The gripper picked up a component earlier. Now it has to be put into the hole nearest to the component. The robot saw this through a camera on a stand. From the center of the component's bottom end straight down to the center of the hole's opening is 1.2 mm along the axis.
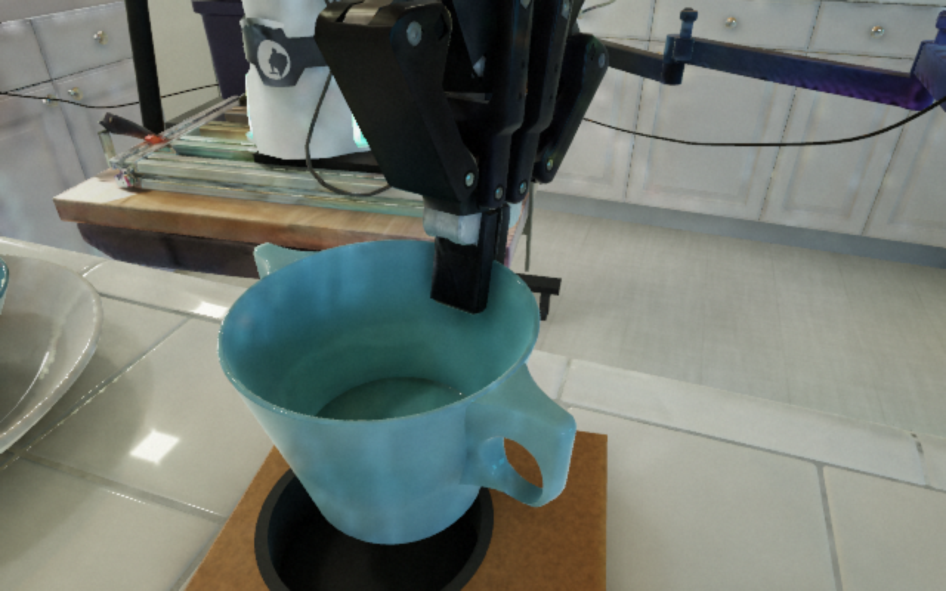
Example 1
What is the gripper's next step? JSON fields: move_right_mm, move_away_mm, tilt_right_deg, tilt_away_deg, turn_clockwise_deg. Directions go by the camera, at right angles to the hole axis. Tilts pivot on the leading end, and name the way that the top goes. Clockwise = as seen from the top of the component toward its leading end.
{"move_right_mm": -9.4, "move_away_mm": -15.1, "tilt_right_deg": 1, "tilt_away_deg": 0, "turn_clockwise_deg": 0}
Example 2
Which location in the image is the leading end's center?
(399, 474)
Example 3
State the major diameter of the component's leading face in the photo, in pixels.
167
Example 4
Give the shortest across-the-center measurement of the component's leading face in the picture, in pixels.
128
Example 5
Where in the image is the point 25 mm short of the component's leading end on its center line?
(394, 425)
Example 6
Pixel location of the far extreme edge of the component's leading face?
(392, 417)
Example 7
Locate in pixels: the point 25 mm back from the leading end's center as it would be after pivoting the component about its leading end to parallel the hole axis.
(395, 425)
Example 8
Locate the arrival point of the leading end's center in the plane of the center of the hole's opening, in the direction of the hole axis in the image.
(399, 476)
